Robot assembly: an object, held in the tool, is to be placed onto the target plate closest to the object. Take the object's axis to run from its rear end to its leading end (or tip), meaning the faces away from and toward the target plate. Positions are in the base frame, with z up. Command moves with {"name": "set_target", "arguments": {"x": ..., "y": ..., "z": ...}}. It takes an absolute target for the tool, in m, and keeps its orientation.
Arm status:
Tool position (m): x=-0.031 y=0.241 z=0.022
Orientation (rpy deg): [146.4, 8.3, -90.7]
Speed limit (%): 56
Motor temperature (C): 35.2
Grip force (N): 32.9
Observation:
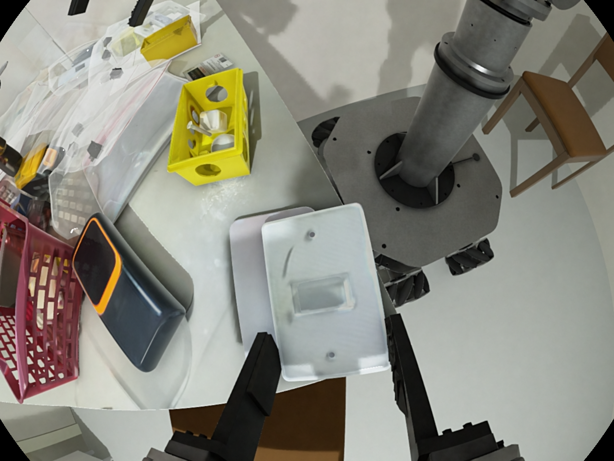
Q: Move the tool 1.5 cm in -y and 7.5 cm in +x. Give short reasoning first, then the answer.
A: Now at x=-0.031 y=0.241 z=0.022
Move by x=0.075 y=-0.015 z=0.000
x: -0.031 + 0.075 = 0.044
y: 0.241 - 0.015 = 0.226
z: 0.022 + 0.000 = 0.022
Answer: {"name": "set_target", "arguments": {"x": 0.044, "y": 0.226, "z": 0.022}}
